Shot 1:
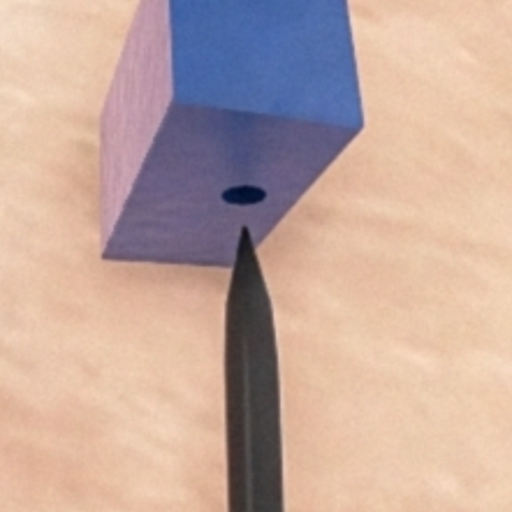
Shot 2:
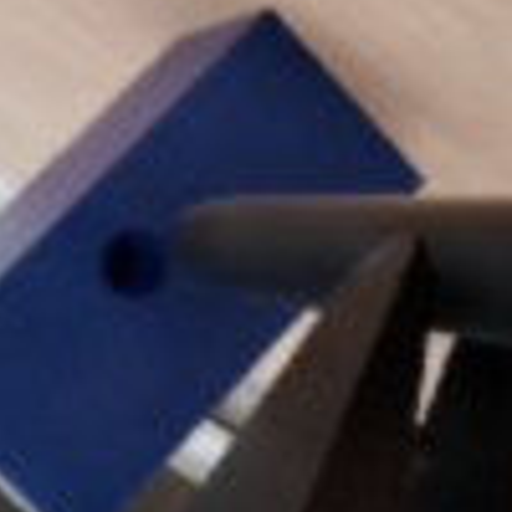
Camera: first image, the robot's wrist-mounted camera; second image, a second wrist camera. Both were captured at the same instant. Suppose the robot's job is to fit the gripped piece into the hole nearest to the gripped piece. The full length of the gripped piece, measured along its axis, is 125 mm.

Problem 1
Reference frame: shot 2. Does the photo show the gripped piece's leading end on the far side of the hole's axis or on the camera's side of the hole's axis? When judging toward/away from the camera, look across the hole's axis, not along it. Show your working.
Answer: Shot 2: leading end at (159, 240), hole at (134, 264)
Shot 1: leading end at (244, 227), hole at (243, 195)
Let g be the gap along the axis, d the offset away from shot 2's camera, and s the offset downward in shot 2
s ≈ -2.8 mm
In shot 2 it looks 2.4 mm out along the axis: 0.29 g + 0.96 d + 0.03 s = 2.4
In shot 1 it looks 5.3 mm out along the axis: 0.89 g + 0.15 d - 0.42 s = 5.3
Solving: g = 4.4 mm, d = 1.3 mm
Answer: far side
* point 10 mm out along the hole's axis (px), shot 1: (247, 250)
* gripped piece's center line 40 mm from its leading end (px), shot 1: (254, 463)
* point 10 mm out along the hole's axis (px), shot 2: (162, 268)
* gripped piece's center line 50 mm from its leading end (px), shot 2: (372, 258)
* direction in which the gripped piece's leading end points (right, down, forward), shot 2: [-0.26, 0.07, 0.96]
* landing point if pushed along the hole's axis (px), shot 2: (147, 239)
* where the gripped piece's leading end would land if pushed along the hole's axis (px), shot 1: (243, 203)
